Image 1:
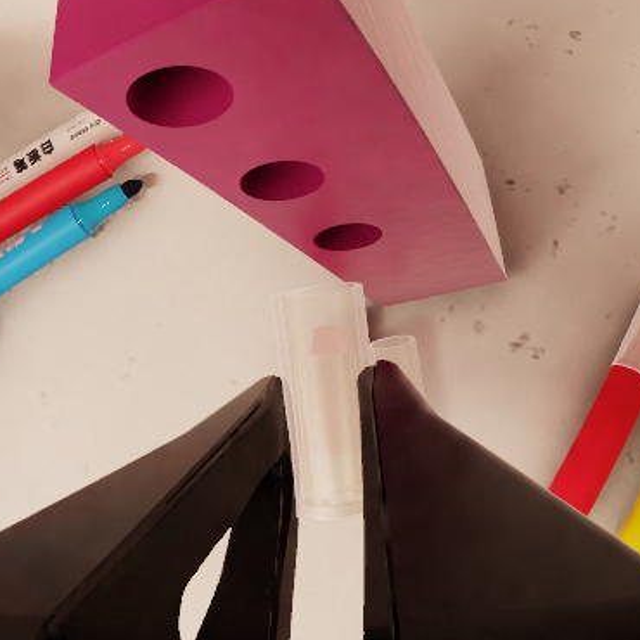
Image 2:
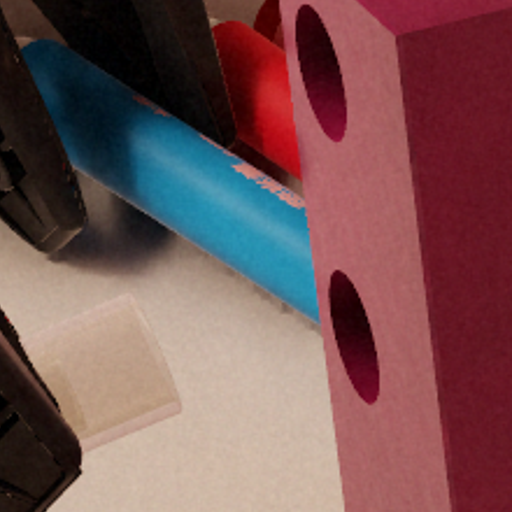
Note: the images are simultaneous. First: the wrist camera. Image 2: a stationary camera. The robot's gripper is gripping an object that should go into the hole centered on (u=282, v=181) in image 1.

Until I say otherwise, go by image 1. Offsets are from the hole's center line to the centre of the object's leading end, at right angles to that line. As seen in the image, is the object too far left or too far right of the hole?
Too far right
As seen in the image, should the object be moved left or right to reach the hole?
Left
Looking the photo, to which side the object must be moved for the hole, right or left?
Left
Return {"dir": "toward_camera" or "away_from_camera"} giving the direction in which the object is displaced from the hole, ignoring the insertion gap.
{"dir": "toward_camera"}
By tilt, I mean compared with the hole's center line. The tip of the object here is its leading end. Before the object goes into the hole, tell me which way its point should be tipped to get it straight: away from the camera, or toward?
Away
